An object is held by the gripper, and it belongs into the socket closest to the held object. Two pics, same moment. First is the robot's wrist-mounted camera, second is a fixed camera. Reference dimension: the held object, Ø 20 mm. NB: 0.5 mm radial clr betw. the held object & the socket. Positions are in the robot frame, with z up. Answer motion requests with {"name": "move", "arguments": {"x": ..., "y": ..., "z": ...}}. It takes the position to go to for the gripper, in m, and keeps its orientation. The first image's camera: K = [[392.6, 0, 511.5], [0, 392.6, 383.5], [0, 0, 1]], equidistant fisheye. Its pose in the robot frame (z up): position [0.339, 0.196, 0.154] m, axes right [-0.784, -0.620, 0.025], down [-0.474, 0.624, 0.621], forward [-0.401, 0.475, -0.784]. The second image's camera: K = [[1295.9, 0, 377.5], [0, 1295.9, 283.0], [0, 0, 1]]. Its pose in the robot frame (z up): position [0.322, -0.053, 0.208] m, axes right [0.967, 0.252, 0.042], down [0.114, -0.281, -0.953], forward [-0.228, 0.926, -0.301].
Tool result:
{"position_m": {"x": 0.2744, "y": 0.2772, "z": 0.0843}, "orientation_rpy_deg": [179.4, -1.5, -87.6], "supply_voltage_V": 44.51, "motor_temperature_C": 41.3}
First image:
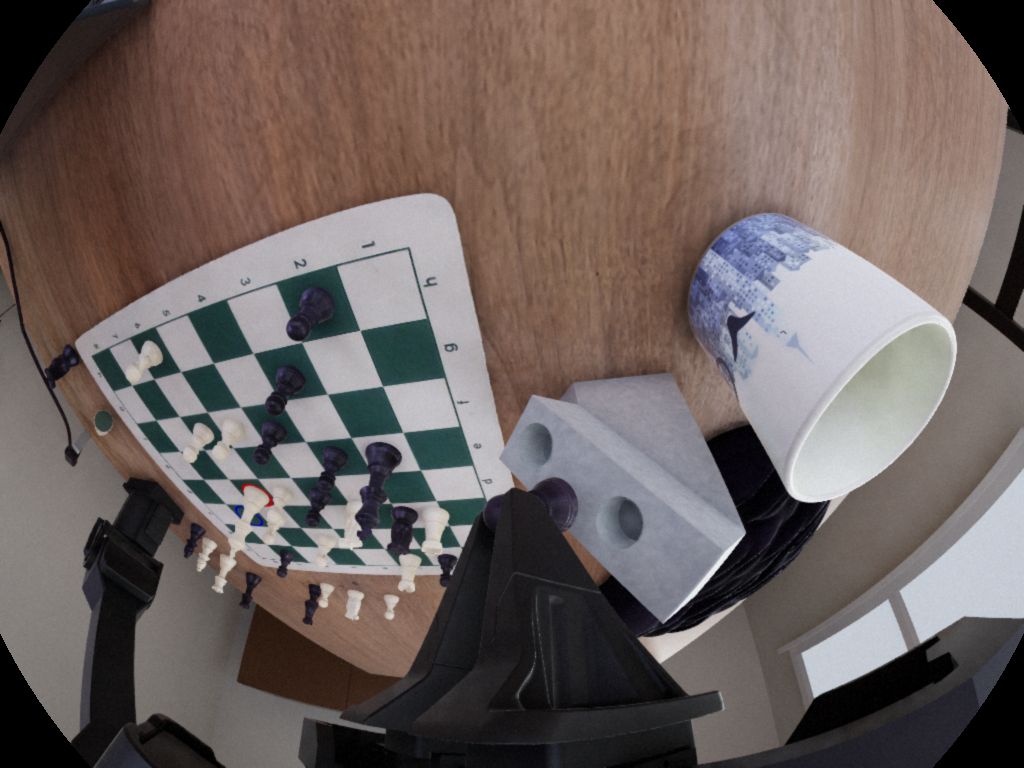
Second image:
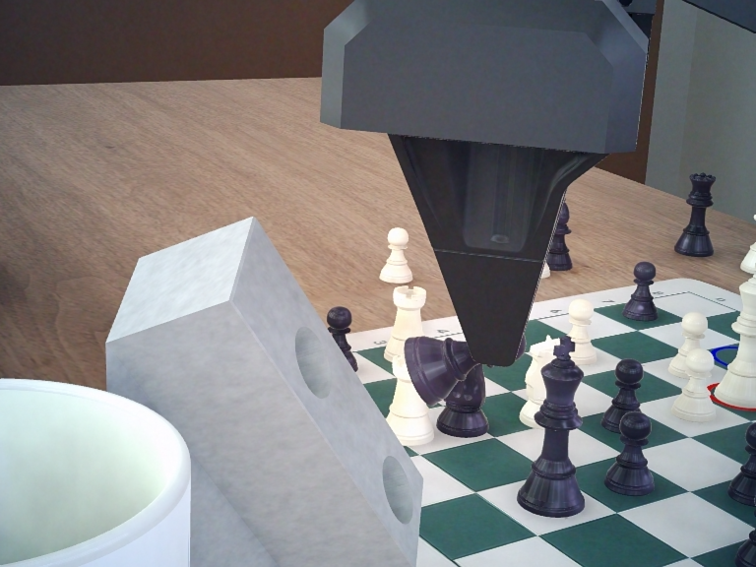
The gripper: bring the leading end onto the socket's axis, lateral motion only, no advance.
{"name": "move", "arguments": {"x": 0.2689, "y": 0.2722, "z": 0.0960}}
